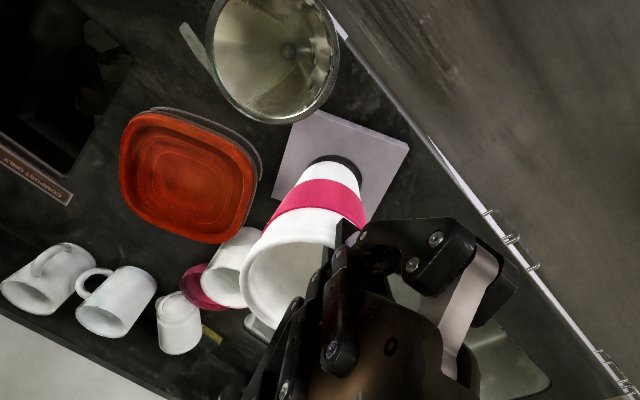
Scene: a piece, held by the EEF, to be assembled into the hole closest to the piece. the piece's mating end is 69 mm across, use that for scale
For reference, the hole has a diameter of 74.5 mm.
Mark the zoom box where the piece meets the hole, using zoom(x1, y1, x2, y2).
zoom(210, 40, 460, 290)
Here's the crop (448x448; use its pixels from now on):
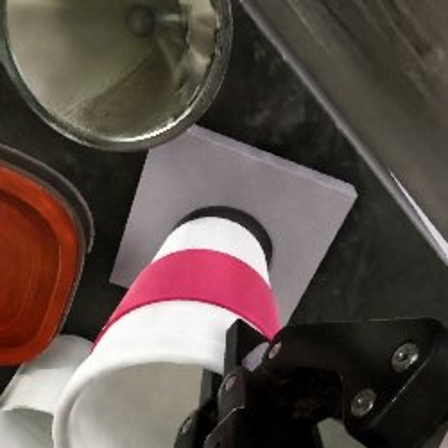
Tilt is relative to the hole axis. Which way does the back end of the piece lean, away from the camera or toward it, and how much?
Toward the camera, 3.7 degrees.
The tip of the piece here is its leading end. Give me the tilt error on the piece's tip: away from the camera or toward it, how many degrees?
Away from the camera, 3.7°
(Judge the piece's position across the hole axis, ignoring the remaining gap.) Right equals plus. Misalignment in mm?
-3.4 mm
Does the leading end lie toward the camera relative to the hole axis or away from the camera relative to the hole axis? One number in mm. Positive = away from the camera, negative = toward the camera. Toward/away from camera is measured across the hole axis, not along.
-8.1
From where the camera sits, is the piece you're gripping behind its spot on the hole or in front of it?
In front
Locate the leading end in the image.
(212, 267)
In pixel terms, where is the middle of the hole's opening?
(219, 256)
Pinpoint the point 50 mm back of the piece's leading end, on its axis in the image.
(204, 305)
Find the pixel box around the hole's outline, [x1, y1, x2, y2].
[166, 206, 273, 301]
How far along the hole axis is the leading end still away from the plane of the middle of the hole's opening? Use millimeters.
Hard to tell at this size: roughly 16 to 53 mm. A closer look would help.
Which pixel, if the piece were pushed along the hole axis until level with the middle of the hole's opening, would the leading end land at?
(215, 245)
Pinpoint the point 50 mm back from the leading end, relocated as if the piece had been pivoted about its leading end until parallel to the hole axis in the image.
(205, 310)
